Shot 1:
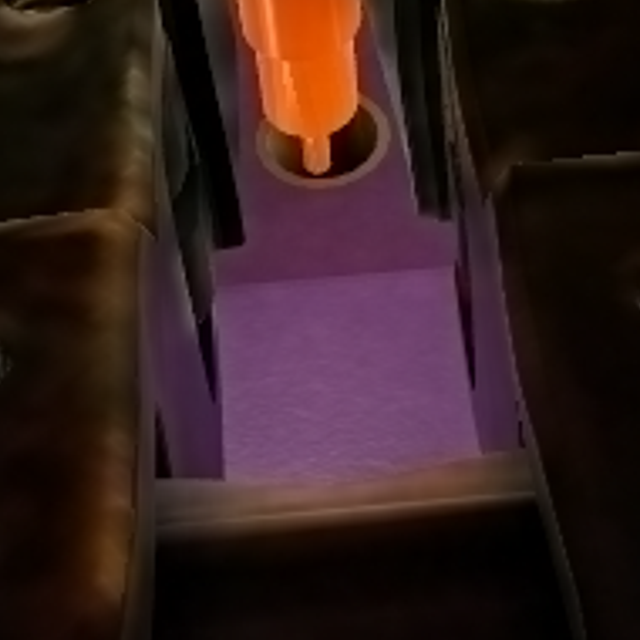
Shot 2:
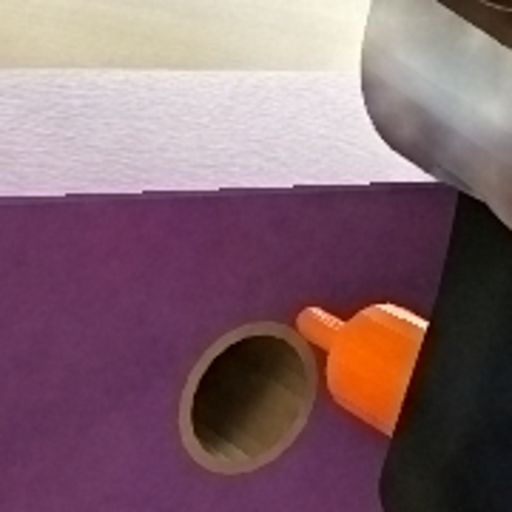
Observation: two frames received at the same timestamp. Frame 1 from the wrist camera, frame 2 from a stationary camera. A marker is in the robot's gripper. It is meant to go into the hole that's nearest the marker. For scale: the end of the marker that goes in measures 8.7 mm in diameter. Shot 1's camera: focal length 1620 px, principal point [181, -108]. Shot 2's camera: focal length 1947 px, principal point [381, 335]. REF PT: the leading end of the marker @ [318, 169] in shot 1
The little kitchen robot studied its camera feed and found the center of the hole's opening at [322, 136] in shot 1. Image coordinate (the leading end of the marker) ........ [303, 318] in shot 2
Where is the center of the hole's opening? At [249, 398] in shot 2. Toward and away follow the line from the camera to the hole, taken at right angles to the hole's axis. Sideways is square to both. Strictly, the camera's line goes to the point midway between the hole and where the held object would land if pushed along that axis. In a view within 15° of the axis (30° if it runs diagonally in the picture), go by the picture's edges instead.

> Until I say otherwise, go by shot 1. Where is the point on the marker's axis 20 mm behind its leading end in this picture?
[296, 18]

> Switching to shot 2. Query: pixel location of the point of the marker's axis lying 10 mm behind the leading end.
[379, 360]

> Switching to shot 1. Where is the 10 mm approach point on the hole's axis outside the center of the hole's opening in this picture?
[312, 66]

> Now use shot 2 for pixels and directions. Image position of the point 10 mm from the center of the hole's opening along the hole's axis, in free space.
[320, 445]

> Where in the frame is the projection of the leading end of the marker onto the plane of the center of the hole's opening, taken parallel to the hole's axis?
[267, 296]

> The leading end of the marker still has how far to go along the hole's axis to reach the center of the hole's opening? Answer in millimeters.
5 mm

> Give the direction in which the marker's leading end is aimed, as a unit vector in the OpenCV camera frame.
[-0.60, -0.33, 0.73]

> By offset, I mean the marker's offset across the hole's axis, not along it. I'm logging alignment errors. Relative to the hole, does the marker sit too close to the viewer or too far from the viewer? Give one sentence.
It sits too close to the viewer.

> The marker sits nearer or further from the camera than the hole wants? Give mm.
Nearer, 4 mm.

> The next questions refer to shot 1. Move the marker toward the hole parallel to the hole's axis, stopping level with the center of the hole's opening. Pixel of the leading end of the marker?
[324, 204]
